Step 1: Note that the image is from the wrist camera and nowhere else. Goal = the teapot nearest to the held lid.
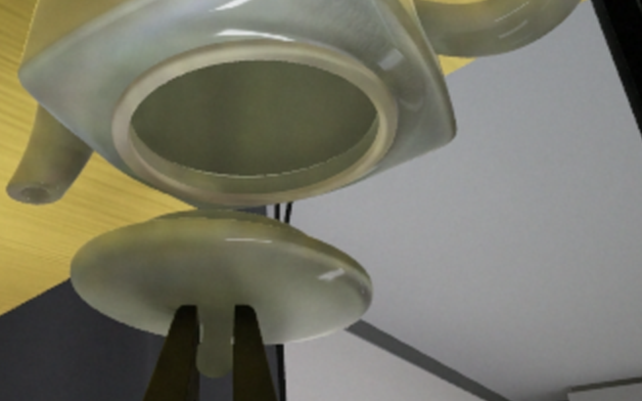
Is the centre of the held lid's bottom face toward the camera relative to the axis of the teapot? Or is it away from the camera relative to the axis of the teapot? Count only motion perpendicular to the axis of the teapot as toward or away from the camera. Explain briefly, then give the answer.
Leading end at [224, 254], teapot at [254, 141]
Gap along the axis ≈ 9.2 mm
Pushed straight on, it lands at [224, 212]
Its miss has a component of 69.7 px away from the camera
Scale that way ≈ 2.65 px/mm
Offset = 69.7 / 2.65 = 26.3 mm
=> away
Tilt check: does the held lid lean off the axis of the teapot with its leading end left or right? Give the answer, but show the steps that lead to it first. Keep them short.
Leading end at [224, 254]
20 mm back along its center line: [215, 354]
If it were straight, that would be at [225, 355]
The difference has a component of 10.2 px left
At about 5.49 px/mm, that's 10.2 / 5.49 = 1.9 mm
Its tail end leans asin(1.9 / 20) = 5° that way, so its leading end points right
=> right
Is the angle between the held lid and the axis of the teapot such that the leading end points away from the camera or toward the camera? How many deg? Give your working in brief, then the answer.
Leading end at [224, 254]
20 mm back along its center line: [215, 354]
If it were straight, that would be at [225, 355]
The difference has a component of 0.4 px toward the camera
At about 1.5 px/mm, that's 0.4 / 1.5 = 0.3 mm
Its tail end leans asin(0.3 / 20) = 1° that way, so its leading end points away from the camera
=> away, 1°
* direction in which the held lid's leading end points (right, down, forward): [0.07, -0.86, 0.50]
